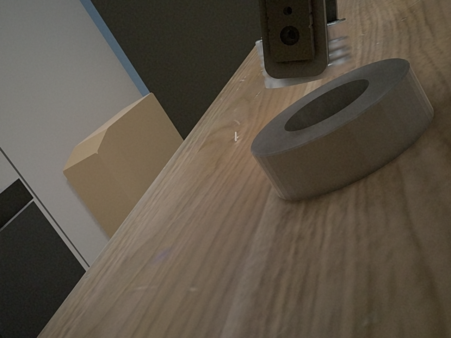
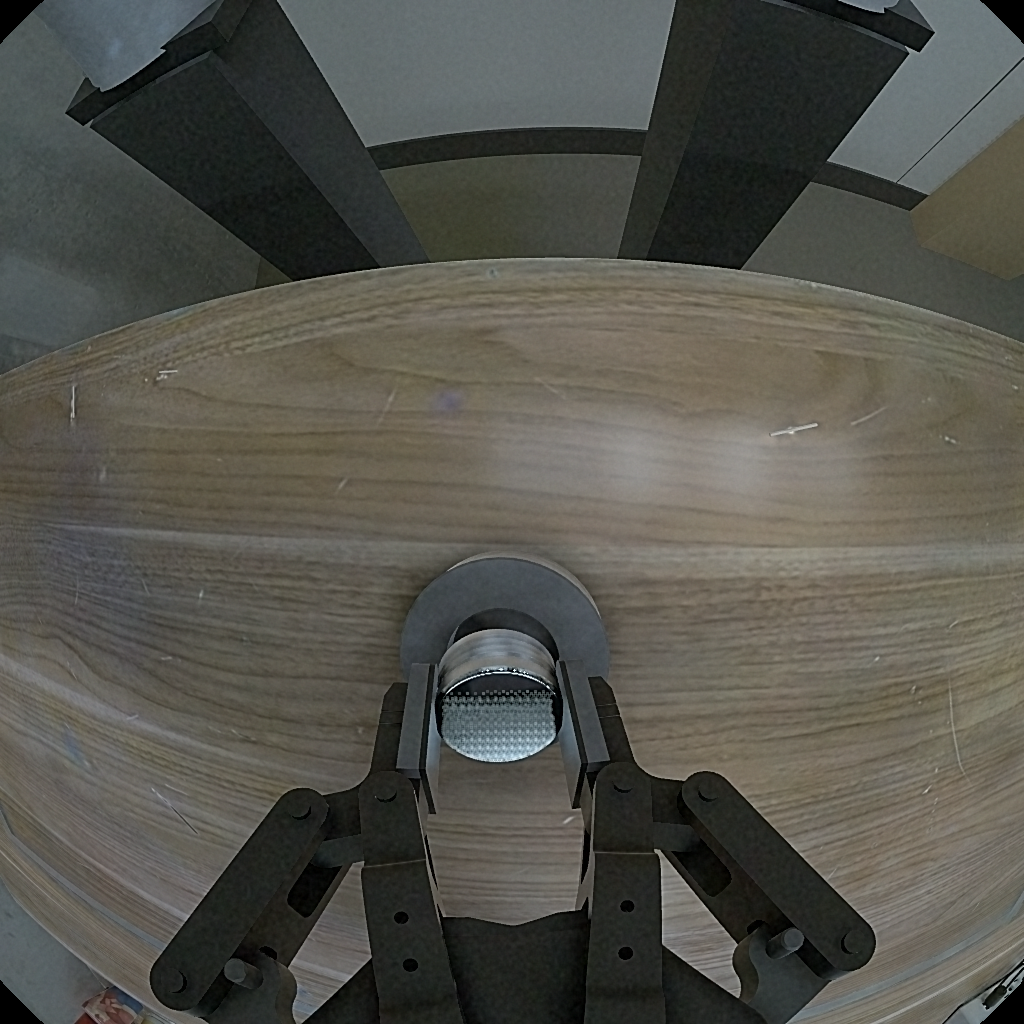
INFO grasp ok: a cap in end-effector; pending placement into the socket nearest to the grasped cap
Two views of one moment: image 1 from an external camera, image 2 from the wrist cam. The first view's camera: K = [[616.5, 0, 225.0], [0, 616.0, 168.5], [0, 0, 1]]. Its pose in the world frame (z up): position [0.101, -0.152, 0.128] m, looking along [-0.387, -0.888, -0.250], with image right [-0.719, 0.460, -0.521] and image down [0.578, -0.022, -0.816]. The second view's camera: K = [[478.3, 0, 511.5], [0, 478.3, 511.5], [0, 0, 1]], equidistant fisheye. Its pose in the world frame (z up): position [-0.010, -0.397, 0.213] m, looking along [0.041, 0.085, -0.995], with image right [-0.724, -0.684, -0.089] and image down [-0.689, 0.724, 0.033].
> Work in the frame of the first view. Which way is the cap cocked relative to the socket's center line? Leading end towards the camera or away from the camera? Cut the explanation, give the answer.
Towards
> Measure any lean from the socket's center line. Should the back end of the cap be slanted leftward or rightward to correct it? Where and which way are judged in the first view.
It should be slanted leftward.
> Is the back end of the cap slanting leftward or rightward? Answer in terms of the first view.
It slants rightward.
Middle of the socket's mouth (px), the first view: (325, 104)
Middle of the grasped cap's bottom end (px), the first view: (310, 76)
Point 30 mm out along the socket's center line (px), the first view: (287, 38)
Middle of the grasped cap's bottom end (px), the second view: (496, 678)
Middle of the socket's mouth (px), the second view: (502, 663)
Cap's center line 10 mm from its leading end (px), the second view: (498, 700)
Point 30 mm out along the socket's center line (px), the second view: (489, 701)
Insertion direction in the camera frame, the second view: [0.09, -0.03, 1.00]
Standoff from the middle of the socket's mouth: 13 mm
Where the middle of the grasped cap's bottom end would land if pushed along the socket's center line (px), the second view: (501, 664)
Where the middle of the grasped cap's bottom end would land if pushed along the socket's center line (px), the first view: (326, 104)
